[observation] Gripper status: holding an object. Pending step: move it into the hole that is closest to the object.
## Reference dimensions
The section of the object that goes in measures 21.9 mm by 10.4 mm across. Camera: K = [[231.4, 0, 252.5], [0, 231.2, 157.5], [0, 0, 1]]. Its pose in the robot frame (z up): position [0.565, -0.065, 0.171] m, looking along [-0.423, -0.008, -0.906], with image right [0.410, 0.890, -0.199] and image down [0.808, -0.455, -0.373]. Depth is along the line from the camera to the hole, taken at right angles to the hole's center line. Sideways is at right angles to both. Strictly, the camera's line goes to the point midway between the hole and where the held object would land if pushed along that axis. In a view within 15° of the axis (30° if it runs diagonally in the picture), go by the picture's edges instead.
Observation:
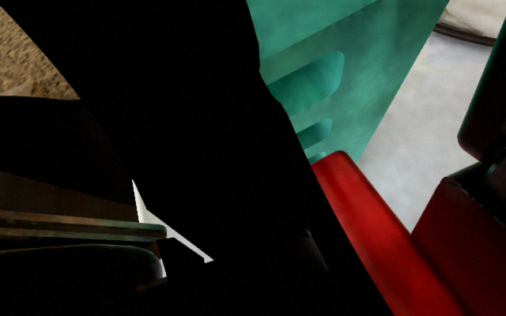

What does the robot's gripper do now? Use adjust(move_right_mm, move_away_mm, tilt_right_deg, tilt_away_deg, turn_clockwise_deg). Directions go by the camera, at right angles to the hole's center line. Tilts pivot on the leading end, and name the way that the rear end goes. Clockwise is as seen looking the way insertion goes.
adjust(-0.7, 2.5, -1, 9, 2)

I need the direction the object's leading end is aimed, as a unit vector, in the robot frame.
[-0.99, 0.01, -0.16]

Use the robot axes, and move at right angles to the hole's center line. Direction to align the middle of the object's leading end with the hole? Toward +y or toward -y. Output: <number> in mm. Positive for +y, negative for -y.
-0.2

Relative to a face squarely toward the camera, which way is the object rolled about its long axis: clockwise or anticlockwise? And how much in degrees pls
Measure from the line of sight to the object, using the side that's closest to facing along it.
Clockwise, 9°

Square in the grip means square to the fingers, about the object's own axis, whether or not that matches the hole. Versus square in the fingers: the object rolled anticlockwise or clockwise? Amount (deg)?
Anticlockwise, 2°

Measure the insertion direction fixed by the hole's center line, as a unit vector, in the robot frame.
[-1.00, 0.00, 0.00]

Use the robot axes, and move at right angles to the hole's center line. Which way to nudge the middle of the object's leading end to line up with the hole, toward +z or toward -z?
-z
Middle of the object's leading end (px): (312,166)
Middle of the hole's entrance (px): (296,144)
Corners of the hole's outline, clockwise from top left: (256,153), (334,113), (329,136), (265,170)

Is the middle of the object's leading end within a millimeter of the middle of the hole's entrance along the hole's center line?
No
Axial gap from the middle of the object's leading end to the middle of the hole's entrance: 10.7 mm
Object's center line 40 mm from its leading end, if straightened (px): (396,299)
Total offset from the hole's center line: 2.5 mm
